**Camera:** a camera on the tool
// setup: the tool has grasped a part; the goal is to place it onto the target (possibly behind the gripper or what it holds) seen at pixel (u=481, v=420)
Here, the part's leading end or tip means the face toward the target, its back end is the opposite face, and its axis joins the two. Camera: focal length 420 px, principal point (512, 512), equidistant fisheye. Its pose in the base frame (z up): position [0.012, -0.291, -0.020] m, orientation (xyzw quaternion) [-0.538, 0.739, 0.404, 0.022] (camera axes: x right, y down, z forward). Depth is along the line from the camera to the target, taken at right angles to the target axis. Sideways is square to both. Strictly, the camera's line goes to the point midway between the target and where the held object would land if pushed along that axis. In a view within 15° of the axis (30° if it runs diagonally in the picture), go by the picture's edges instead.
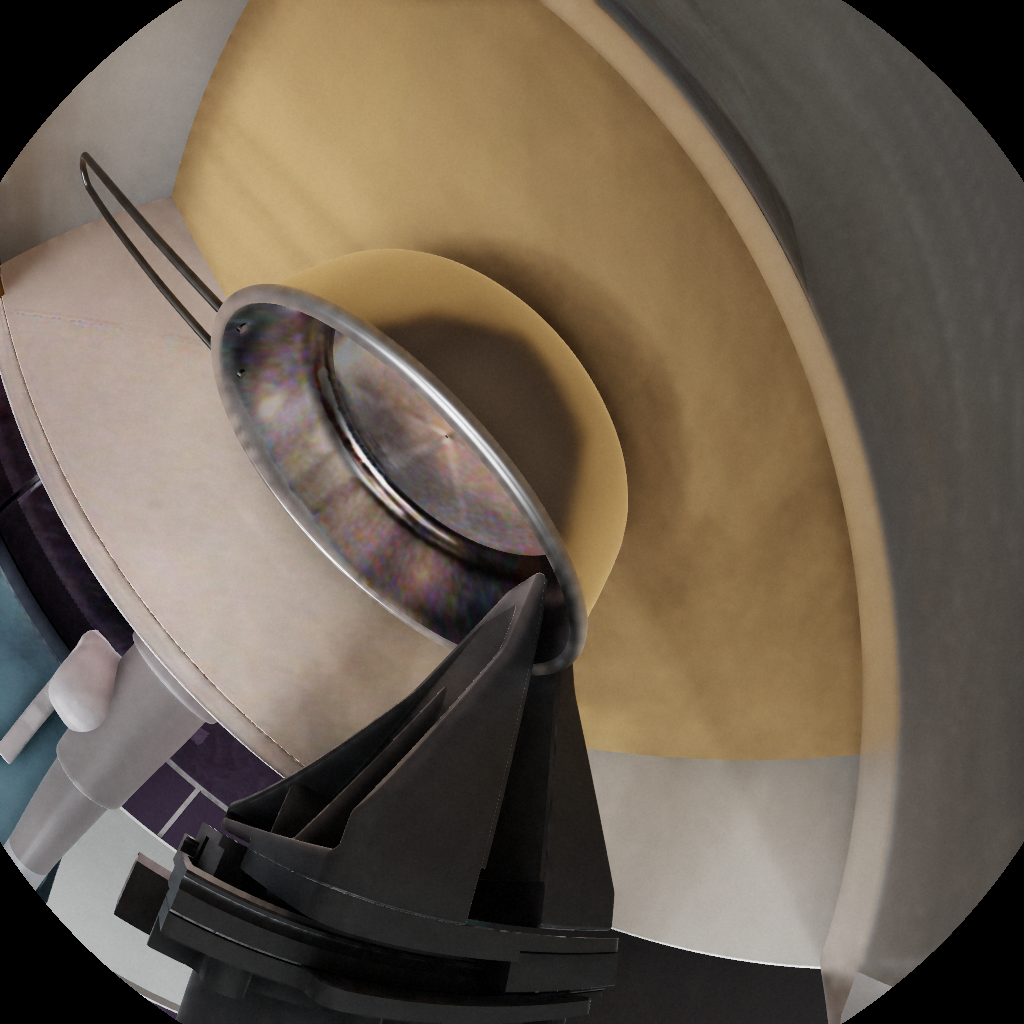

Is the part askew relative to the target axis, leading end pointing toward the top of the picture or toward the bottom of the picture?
up
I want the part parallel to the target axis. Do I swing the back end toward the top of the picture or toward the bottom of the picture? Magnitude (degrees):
4° up
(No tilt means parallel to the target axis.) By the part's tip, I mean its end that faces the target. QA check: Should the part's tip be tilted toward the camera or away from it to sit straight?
The tip should be tilted 9° away from the camera.
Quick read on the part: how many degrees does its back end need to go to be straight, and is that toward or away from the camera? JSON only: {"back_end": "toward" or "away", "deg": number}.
{"back_end": "toward", "deg": 9}
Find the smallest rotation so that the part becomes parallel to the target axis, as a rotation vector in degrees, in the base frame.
[8, 6, 0]
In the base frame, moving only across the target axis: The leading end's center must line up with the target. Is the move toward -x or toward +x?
-x
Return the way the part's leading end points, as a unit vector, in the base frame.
[0.11, -0.14, -0.98]
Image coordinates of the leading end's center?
(448, 434)
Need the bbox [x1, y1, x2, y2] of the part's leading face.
[328, 255, 621, 561]
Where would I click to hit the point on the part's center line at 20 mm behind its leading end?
(392, 488)
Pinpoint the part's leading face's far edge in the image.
(391, 481)
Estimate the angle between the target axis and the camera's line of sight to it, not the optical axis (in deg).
42
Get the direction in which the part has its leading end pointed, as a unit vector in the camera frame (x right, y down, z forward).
[0.53, -0.66, 0.53]
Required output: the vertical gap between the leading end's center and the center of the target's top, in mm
11.9
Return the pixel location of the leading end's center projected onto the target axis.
(455, 441)
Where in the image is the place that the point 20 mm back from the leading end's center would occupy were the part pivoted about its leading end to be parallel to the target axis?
(394, 478)
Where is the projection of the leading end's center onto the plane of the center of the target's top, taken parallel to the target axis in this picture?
(475, 413)
